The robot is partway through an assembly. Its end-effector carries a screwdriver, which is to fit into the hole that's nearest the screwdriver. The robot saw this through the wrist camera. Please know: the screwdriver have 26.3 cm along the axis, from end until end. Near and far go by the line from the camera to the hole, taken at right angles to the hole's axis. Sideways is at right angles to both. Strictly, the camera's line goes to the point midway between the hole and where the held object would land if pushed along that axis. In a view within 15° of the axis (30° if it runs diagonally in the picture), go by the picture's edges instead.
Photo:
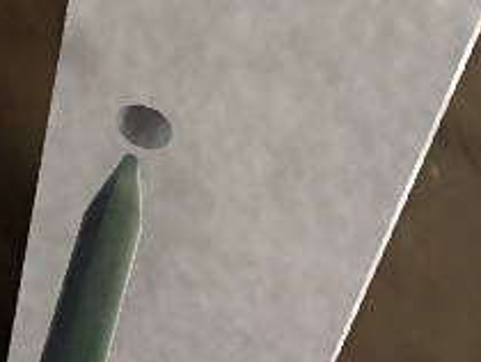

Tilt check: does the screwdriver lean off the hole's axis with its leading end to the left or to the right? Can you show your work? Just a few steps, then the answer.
Leading end at (129, 160)
20 mm back along its center line: (90, 299)
If it were straight, that would be at (66, 302)
The difference has a component of 20.3 px to the right
At about 10.45 px/mm, that's 20.3 / 10.45 = 1.9 mm
Its tail end leans asin(1.9 / 20) = 5° that way, so its leading end points to the left
Final answer: Left
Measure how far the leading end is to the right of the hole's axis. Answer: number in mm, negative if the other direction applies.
0.1
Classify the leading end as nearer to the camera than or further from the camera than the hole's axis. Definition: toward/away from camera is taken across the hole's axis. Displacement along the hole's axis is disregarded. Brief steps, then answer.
Leading end at (129, 160), hole at (144, 127)
Gap along the axis ≈ 7.4 mm
Pushed straight in, it lands at (151, 113)
Its miss has a component of 15.7 px nearer to the camera
Scale that way ≈ 6.31 px/mm
Offset = 15.7 / 6.31 = 2.5 mm
Final answer: Nearer
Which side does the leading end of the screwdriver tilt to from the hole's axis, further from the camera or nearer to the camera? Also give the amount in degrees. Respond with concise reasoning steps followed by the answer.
If it were straight, the screwdriver would be seen about 49° from end-on
It's seen about 44° from end-on
Its tail end leans 49 - 44 = 5° nearer to the camera, so its leading end points further from the camera
Final answer: 5 degrees further
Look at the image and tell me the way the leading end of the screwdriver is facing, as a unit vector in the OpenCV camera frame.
[0.12, -0.71, 0.69]
